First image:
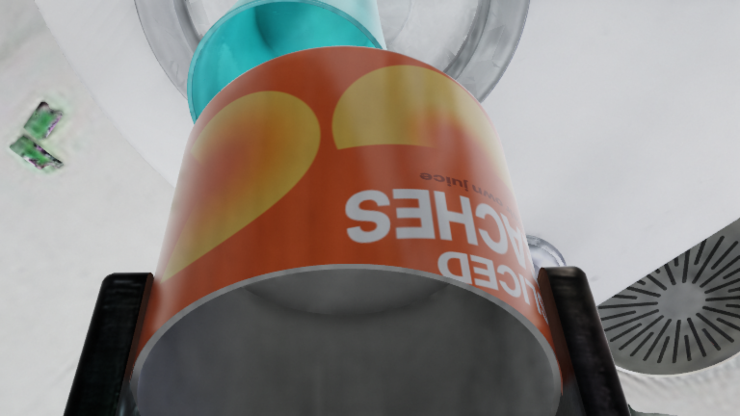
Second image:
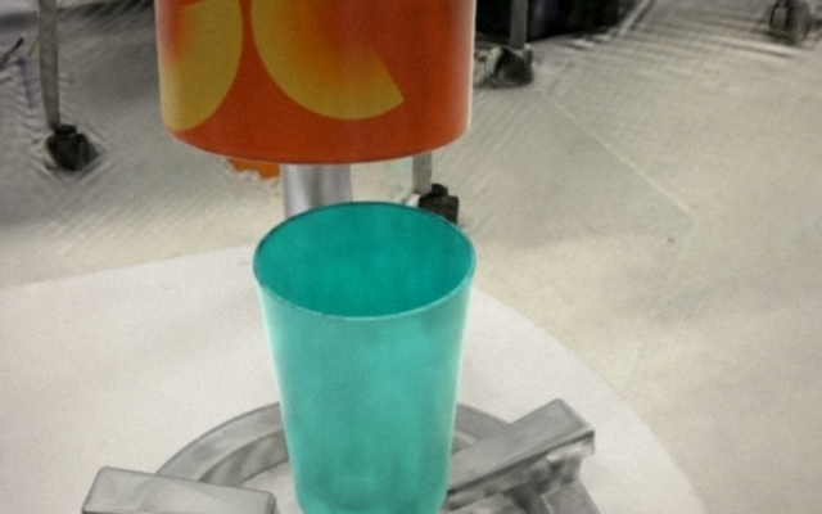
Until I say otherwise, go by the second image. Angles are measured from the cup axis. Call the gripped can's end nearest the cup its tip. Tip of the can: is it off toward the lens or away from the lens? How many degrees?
Toward the lens, 10°

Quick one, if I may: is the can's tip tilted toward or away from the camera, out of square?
Toward

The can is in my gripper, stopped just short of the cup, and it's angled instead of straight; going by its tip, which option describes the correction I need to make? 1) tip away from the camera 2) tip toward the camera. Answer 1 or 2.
1

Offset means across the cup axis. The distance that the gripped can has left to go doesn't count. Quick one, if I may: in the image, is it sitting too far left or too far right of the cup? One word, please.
left

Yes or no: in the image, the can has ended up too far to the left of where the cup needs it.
Yes

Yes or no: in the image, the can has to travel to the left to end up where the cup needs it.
No

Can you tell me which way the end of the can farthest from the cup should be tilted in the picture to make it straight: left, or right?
Left

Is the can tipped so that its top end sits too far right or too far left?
right

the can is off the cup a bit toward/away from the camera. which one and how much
away, 11.5 mm

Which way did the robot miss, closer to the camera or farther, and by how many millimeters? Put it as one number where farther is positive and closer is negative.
+11.5 mm

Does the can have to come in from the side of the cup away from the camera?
Yes
